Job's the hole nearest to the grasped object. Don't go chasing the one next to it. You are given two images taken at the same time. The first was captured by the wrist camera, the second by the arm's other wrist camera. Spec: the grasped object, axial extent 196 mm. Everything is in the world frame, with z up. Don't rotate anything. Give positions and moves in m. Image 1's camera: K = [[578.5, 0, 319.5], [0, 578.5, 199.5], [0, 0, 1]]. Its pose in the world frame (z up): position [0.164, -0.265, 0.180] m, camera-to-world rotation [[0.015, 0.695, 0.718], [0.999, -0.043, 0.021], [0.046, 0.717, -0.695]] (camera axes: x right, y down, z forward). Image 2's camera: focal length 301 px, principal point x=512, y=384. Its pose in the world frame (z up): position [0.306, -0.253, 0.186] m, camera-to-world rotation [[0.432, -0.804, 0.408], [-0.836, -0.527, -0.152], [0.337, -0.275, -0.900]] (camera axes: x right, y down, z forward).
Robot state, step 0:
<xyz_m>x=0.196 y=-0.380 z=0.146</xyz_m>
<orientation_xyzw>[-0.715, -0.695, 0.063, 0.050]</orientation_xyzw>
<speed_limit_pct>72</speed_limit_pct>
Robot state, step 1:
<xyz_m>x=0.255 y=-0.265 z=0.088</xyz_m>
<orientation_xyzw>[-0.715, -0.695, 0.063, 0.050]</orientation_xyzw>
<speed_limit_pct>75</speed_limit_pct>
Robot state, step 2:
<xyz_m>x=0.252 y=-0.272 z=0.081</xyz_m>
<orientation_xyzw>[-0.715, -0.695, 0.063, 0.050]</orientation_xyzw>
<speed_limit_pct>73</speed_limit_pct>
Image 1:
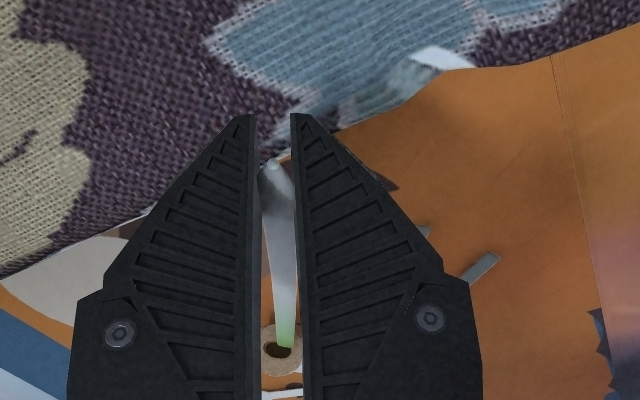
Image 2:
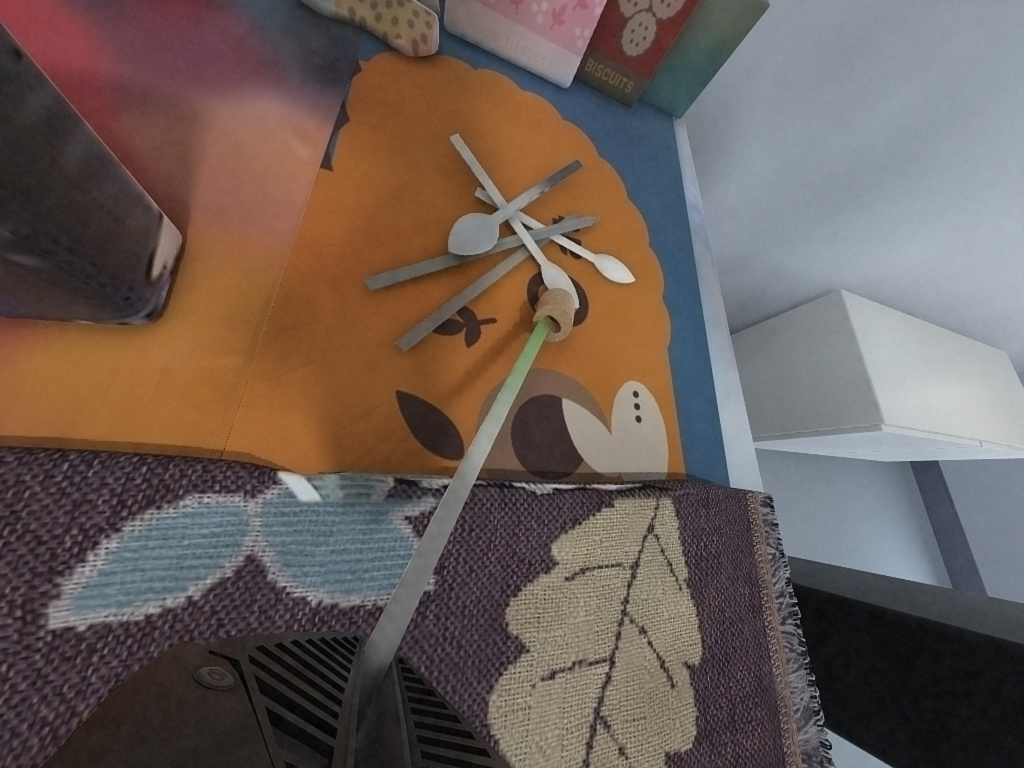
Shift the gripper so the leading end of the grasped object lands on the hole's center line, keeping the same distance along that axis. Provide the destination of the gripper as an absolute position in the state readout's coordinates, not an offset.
x=0.253 y=-0.276 z=0.083
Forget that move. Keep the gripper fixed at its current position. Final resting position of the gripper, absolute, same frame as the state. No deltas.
x=0.252 y=-0.272 z=0.081
